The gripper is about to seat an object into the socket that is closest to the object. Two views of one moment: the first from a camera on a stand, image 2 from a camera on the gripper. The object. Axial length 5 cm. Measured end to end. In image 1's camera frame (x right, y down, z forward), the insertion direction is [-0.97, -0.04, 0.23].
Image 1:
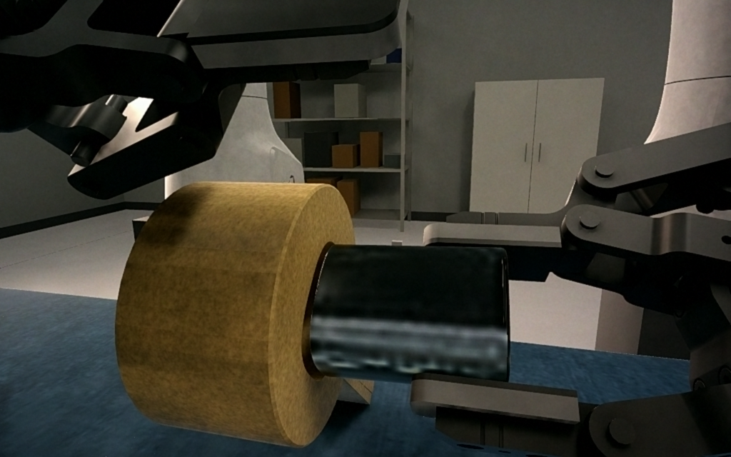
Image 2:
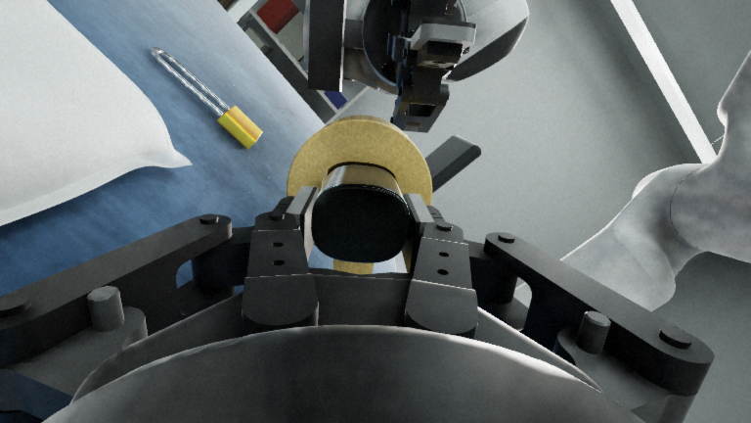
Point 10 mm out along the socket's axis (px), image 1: (358, 312)
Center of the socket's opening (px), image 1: (326, 309)
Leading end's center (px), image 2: (360, 196)
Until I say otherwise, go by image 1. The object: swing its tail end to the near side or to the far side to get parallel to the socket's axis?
Far side
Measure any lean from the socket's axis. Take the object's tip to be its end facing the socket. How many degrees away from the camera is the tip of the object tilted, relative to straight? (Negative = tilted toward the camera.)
2°
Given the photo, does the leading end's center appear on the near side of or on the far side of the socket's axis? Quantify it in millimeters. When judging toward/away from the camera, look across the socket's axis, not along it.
0 mm
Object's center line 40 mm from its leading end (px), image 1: (469, 316)
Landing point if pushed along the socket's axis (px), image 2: (360, 195)
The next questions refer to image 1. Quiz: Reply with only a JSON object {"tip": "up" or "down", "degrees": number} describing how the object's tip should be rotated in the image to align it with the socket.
{"tip": "up", "degrees": 2}
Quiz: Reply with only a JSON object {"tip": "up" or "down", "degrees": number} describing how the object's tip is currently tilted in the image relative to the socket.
{"tip": "down", "degrees": 2}
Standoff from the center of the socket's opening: 2 mm
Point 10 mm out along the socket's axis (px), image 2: (359, 200)
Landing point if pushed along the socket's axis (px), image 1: (326, 308)
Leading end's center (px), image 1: (332, 308)
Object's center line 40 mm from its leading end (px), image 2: (360, 218)
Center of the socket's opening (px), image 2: (359, 194)
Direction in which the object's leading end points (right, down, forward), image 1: [-0.97, -0.01, 0.26]
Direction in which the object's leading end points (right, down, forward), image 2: [-0.04, -0.26, 0.96]
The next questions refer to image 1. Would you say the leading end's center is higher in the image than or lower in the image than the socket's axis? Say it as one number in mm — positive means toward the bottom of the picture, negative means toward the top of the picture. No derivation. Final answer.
0
